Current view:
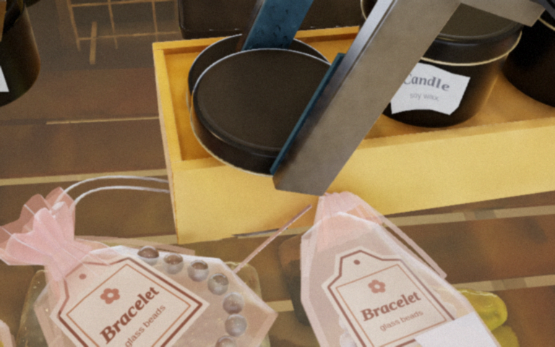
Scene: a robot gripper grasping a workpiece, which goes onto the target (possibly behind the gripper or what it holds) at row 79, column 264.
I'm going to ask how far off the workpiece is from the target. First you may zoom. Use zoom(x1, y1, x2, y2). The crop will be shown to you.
zoom(130, 0, 470, 340)
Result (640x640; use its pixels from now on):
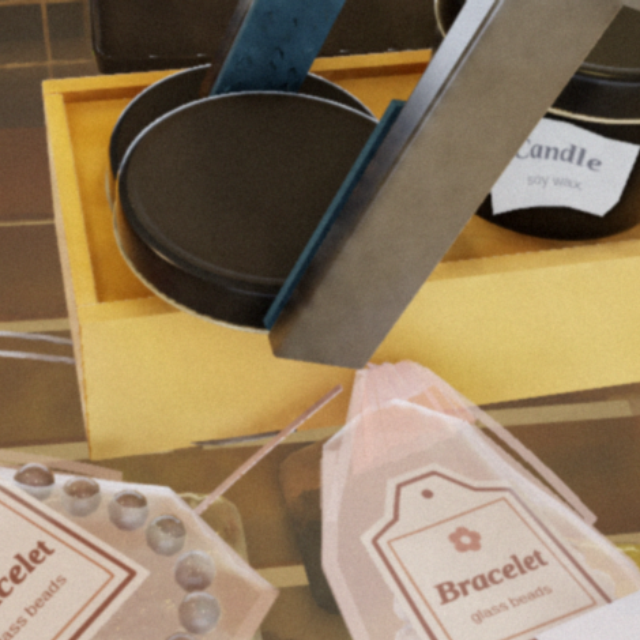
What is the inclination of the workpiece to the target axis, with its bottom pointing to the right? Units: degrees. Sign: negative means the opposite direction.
0
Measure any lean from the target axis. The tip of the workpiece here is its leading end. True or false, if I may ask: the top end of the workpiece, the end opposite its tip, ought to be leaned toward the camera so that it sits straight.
True
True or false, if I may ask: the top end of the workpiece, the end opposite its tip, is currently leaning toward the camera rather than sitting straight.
False
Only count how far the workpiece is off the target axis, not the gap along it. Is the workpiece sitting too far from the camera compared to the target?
No
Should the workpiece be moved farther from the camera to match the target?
Yes
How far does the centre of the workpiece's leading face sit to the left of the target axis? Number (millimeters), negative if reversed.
-6.0
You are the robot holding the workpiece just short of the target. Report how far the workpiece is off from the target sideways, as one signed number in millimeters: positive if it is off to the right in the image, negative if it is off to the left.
+6.0 mm
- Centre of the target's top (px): [253, 148]
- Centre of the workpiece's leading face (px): [274, 219]
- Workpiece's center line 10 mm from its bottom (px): [277, 183]
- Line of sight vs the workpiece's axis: 49°
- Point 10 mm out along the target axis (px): [255, 114]
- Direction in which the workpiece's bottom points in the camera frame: [-0.07, 0.69, 0.72]
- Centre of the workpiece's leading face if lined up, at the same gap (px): [254, 135]
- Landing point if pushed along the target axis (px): [272, 233]
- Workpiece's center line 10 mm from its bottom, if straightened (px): [277, 185]
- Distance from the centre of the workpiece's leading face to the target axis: 26.8 mm
